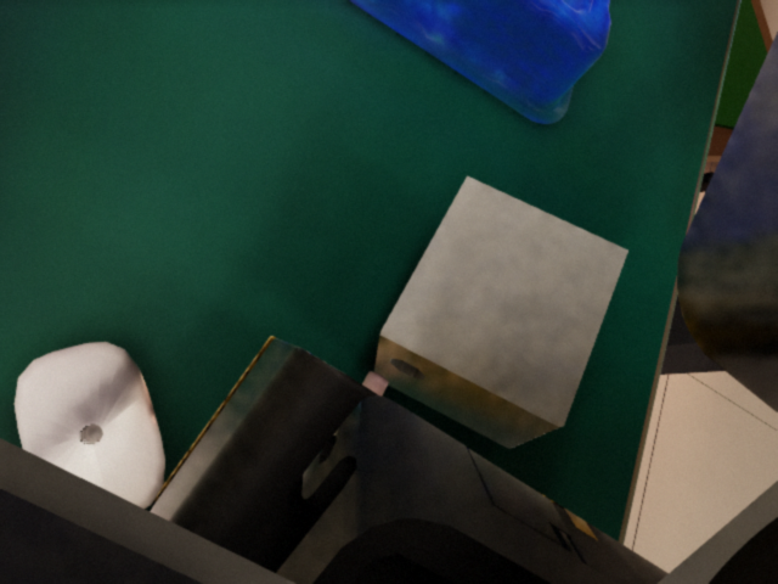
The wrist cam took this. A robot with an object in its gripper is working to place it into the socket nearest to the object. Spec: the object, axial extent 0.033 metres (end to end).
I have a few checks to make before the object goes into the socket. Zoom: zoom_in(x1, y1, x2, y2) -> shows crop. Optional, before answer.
zoom_in(300, 340, 430, 470)
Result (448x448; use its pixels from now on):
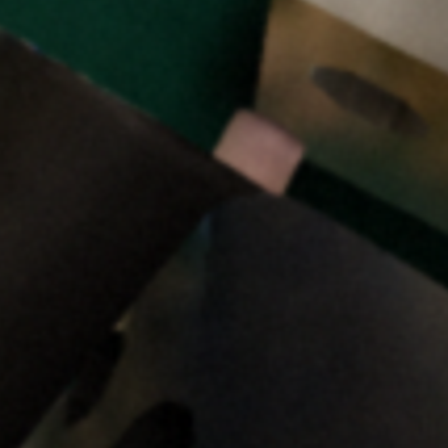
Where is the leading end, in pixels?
(273, 126)
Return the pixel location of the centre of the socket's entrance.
(369, 102)
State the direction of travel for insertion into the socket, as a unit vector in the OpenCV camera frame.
[0.46, -0.81, 0.38]
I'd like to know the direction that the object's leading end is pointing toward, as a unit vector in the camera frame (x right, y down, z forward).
[0.48, -0.82, 0.31]
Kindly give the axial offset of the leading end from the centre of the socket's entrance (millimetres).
2 mm
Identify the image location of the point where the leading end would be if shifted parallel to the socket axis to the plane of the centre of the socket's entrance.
(284, 105)
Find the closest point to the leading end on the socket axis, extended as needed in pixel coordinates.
(357, 124)
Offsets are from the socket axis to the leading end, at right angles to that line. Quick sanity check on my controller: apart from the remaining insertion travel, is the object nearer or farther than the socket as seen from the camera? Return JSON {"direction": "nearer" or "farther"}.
{"direction": "farther"}
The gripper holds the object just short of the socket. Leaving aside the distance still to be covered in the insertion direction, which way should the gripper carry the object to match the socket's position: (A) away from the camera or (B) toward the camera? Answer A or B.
B
